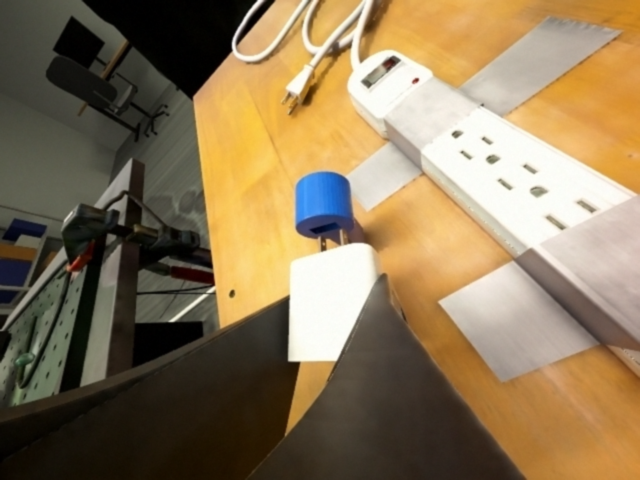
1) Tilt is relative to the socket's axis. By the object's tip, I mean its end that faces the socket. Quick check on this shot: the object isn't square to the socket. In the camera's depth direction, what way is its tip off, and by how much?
Away from the camera, 7.0°
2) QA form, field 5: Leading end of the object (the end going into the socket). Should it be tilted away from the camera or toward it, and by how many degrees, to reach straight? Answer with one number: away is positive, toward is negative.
-7.0°
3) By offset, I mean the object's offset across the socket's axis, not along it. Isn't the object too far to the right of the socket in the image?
Yes
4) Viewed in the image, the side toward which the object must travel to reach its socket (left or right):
Left
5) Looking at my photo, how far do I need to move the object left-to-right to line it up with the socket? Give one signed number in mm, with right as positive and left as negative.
-3.8 mm
